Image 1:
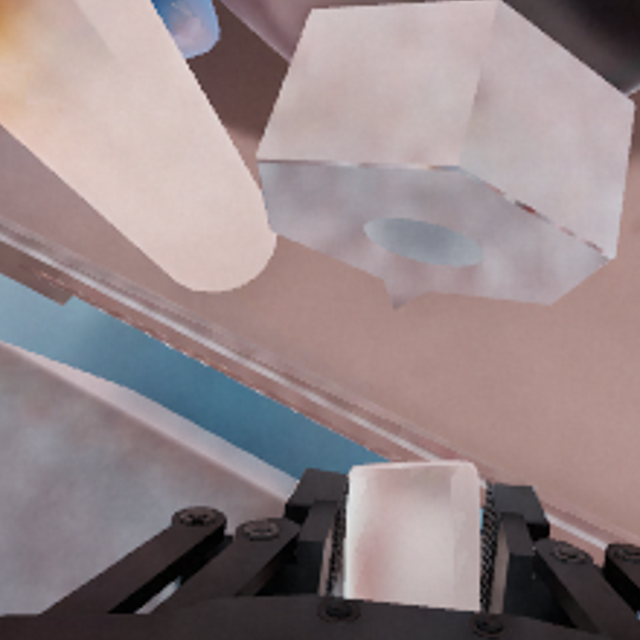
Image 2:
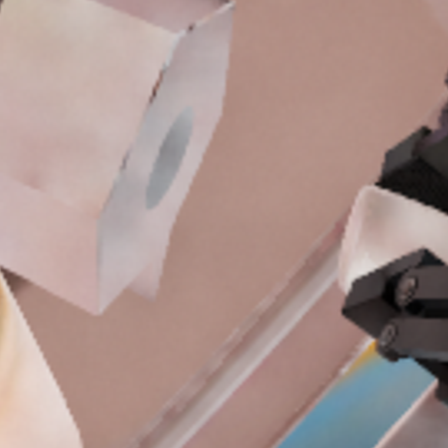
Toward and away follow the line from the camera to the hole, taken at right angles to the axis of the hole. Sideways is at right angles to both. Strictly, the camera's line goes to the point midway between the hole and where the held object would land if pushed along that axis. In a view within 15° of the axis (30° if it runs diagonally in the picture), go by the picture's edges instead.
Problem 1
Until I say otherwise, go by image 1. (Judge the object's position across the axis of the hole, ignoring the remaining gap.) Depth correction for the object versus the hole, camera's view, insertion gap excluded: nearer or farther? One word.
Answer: nearer
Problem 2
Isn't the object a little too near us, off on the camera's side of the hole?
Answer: No
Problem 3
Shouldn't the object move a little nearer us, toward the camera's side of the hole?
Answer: Yes
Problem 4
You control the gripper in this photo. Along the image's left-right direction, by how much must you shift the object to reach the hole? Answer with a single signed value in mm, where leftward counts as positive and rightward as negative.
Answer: +7.8 mm
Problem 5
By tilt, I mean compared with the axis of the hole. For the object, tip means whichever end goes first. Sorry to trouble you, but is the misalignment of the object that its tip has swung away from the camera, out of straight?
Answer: No
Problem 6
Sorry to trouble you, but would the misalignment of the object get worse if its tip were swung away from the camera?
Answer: No
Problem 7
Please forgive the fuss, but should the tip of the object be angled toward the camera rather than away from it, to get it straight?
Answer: No
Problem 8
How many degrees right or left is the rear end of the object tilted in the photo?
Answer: 14° right.
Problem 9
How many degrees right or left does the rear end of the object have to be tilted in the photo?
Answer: 14° left.
